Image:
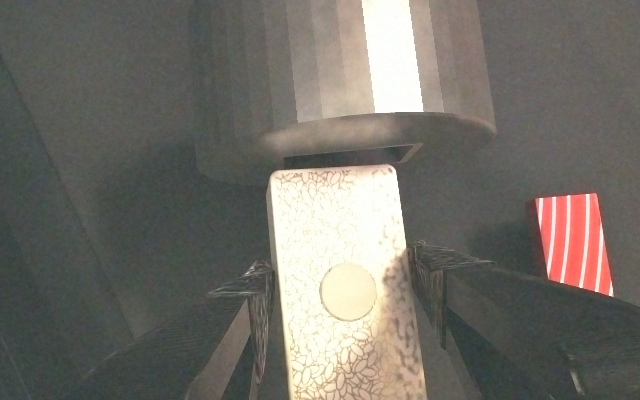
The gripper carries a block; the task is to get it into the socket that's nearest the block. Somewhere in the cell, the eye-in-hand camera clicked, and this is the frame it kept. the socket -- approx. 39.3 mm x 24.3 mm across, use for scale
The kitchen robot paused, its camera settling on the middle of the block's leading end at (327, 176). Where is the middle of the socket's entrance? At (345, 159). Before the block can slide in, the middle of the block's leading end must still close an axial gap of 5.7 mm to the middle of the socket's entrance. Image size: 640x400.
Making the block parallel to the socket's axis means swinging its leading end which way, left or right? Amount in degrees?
0°
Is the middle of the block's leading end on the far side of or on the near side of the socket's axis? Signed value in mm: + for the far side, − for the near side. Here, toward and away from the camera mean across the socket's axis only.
-5.5
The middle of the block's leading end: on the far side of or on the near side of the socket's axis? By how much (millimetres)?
Near side, 5.5 mm
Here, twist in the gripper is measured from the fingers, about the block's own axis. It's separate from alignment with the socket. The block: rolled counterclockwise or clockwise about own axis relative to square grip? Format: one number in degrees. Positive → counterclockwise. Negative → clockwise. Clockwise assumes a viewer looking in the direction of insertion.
-9
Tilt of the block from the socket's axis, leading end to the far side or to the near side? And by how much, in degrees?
Far side, 5°
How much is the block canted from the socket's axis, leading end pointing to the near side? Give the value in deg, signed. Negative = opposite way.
-5
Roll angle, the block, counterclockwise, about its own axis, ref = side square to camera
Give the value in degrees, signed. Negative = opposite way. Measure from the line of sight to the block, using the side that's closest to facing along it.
-11
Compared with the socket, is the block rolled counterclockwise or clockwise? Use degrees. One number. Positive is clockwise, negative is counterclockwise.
7
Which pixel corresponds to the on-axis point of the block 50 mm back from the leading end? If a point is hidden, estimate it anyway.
(346, 345)
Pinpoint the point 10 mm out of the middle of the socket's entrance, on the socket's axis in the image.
(348, 190)
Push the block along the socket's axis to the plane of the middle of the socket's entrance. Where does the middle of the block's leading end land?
(325, 158)
